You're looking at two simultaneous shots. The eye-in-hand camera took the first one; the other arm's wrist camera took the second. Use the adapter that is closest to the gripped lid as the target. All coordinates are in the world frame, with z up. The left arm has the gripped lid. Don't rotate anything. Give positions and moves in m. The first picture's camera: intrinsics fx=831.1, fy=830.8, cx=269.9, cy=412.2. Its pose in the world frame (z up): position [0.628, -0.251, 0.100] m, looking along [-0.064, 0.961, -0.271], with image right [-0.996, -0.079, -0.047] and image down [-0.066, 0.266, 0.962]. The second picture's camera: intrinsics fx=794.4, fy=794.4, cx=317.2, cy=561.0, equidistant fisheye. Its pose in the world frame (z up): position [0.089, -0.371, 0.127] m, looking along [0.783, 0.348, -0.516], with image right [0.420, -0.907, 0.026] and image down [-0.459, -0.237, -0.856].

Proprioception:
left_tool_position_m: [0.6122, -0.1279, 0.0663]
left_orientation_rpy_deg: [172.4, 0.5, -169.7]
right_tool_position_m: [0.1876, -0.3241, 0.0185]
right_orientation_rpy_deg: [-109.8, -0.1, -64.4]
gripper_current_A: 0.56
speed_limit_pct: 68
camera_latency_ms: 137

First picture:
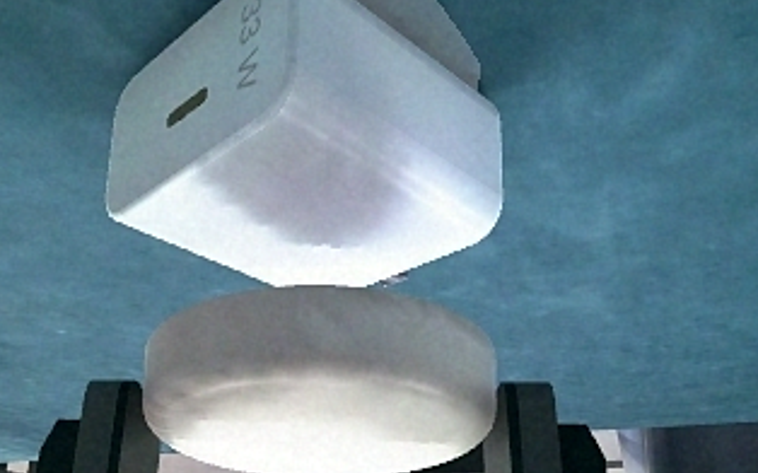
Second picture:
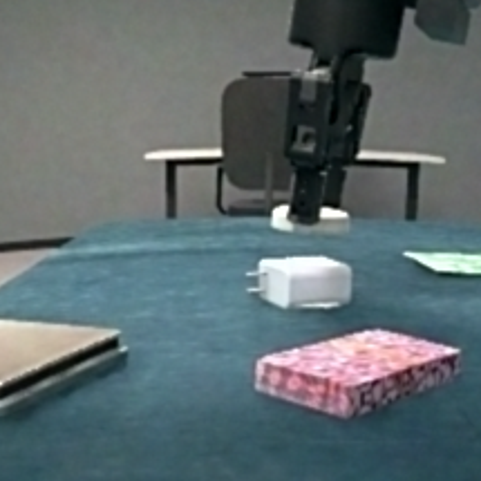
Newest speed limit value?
68%

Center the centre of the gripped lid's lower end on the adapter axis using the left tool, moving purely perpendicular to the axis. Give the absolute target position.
[0.6156, -0.1223, 0.0663]
